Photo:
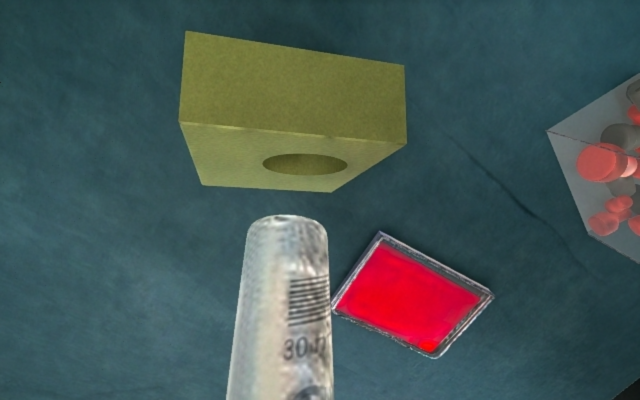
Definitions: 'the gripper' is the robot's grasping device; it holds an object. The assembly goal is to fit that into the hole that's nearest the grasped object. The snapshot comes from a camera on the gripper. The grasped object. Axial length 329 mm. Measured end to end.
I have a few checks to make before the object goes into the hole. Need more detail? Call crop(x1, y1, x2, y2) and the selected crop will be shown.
crop(140, 90, 430, 380)
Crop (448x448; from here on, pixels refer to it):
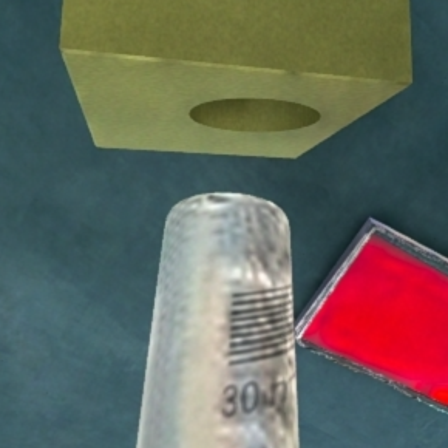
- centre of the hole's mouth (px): (255,117)
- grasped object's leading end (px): (228,219)
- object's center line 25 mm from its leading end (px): (224,303)
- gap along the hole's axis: 29.1 mm
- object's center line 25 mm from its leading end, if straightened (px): (226,307)
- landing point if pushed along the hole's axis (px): (230,121)
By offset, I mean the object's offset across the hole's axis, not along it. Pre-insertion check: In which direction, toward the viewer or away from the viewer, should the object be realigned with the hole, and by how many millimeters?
Toward the viewer, 5.9 mm
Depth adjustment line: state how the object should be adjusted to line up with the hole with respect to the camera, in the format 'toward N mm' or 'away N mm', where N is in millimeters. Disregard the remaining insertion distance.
toward 5.9 mm
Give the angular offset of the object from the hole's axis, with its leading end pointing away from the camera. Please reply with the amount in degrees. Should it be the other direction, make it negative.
23
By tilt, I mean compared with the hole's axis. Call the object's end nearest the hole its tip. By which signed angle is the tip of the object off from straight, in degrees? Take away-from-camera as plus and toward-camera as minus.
+23°
